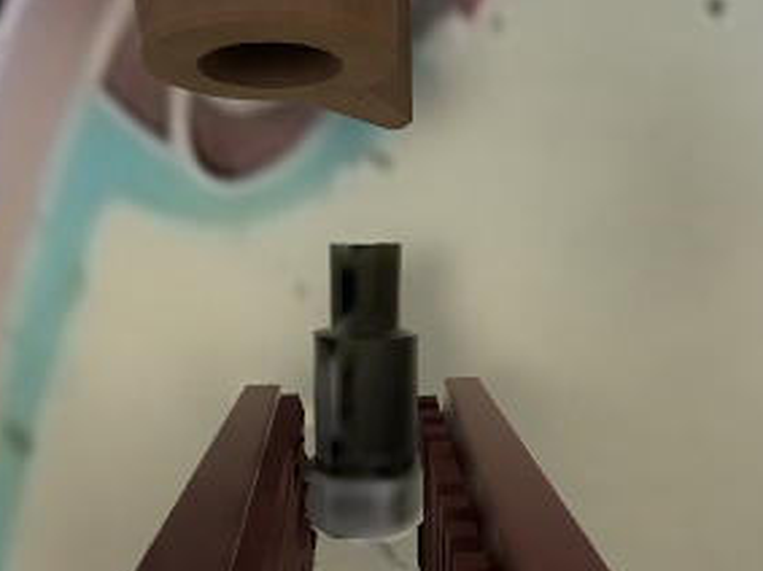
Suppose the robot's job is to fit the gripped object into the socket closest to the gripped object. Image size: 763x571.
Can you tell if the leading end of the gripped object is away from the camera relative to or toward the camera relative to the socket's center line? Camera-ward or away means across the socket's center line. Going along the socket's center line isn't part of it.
away
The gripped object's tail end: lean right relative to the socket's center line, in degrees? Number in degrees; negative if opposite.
-1
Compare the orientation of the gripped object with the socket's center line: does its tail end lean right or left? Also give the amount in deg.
left, 1 degree
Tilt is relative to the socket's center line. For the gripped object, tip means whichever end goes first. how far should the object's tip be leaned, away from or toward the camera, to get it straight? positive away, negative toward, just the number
+6°
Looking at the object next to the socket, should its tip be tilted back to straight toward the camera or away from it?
Its tip should be tilted back away from the camera.
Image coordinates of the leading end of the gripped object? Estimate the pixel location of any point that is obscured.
(365, 242)
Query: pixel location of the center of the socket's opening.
(270, 67)
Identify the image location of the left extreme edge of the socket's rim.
(196, 68)
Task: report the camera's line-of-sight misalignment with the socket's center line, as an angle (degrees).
74 degrees
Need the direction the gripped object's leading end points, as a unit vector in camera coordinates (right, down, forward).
[0.00, -0.95, -0.32]
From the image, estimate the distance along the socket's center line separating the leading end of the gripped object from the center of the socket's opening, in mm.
14 mm
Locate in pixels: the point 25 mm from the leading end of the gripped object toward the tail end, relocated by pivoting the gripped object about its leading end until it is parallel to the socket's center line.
(373, 503)
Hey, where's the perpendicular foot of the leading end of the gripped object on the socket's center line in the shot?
(280, 243)
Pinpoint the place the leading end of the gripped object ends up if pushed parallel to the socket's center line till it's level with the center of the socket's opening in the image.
(360, 71)
